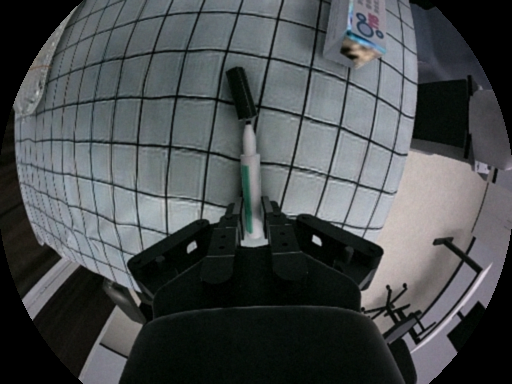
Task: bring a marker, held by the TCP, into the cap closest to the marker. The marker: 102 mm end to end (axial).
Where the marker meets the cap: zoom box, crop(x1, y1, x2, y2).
crop(190, 70, 290, 170)
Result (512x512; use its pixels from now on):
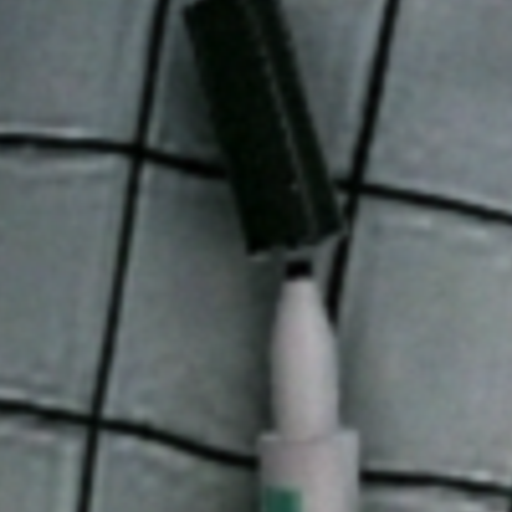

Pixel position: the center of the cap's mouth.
(297, 246)

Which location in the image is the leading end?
(297, 259)

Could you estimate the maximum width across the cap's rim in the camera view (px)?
68 px

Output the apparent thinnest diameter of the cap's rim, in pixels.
5 px

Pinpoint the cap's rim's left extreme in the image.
(265, 255)

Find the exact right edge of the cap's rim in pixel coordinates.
(330, 238)

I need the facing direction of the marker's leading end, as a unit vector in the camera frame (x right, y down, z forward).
[-0.05, -0.94, -0.34]

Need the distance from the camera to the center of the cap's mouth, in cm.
14.2 cm

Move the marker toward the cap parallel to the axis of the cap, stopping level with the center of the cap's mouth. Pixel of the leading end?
(294, 247)

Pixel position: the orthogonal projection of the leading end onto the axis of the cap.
(301, 258)

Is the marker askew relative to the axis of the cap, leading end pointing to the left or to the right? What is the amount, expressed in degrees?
Right, 12 degrees

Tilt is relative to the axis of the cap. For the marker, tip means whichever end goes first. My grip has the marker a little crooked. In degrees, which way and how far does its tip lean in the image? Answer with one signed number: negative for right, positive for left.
-12°

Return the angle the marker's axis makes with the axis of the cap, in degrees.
12 degrees
